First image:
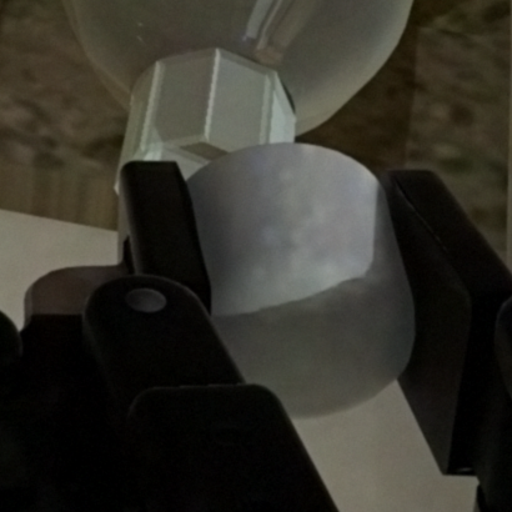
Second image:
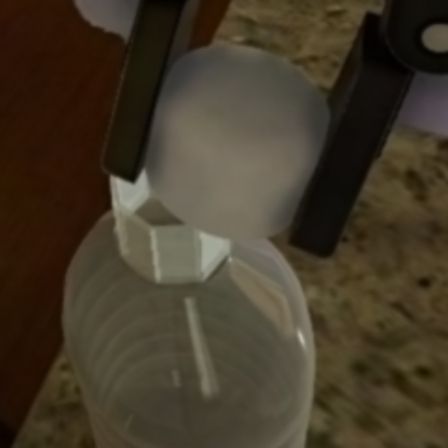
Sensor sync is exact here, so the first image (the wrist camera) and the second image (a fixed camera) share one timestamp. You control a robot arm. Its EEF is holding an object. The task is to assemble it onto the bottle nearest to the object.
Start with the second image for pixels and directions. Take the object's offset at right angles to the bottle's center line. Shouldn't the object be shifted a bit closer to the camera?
No
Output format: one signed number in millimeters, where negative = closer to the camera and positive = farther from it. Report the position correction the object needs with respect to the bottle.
0.9
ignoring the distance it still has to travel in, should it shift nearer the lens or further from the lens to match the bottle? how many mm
further from the lens, 0.9 mm
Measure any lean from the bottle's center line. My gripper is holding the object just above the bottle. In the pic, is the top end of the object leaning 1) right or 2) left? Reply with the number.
1
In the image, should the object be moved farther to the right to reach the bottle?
No
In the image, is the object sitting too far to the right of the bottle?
Yes
